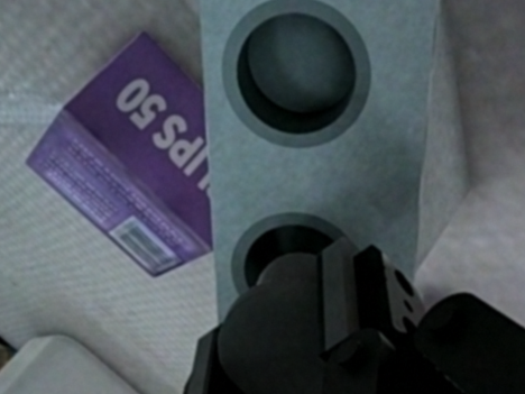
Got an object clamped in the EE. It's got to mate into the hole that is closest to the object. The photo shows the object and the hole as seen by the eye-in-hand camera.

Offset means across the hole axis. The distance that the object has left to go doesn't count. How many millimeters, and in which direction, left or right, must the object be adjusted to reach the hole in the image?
2.4 mm, left
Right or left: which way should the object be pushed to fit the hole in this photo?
It should be pushed to the left.
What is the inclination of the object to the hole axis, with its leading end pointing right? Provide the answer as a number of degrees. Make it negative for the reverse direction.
0
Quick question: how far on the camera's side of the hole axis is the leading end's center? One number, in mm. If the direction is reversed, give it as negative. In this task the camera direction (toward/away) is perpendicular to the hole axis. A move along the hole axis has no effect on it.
-0.1
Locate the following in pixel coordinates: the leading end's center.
[302, 290]
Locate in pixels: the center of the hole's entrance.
[295, 272]
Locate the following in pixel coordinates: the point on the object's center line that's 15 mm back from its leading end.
[295, 323]
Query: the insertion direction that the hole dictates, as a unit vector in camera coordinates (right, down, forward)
[0.07, -0.52, 0.85]
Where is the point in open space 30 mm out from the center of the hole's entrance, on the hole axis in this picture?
[281, 338]
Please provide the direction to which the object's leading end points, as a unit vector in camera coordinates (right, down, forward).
[0.07, -0.51, 0.86]
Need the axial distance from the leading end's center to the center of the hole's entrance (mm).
8.1
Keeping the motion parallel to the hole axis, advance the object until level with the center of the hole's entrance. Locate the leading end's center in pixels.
[305, 274]
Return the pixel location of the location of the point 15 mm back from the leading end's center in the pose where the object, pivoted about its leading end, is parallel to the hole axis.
[295, 324]
